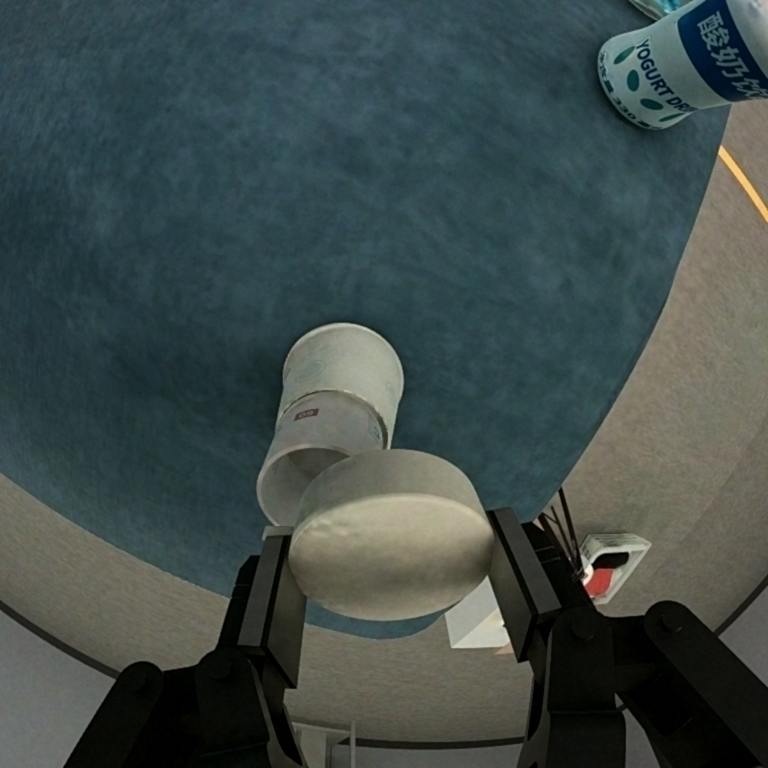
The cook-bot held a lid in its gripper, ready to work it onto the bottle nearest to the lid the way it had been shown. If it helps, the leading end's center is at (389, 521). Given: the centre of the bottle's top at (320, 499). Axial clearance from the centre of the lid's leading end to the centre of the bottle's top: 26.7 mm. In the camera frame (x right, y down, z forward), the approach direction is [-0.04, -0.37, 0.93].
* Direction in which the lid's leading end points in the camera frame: [-0.06, -0.43, 0.90]

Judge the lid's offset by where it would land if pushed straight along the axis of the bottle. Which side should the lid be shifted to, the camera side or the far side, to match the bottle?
The far side, 15 mm.

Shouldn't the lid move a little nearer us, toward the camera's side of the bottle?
No
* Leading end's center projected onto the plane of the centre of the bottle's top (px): (385, 470)

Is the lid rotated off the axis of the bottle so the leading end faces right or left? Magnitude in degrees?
2° left
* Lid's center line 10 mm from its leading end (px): (391, 546)

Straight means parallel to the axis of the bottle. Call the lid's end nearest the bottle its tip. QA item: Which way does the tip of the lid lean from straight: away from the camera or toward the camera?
The tip leans 4° toward the camera.

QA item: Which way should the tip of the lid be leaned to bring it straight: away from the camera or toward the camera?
The tip should be leaned 4° away from the camera.
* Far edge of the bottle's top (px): (320, 544)
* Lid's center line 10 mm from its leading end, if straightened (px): (390, 544)
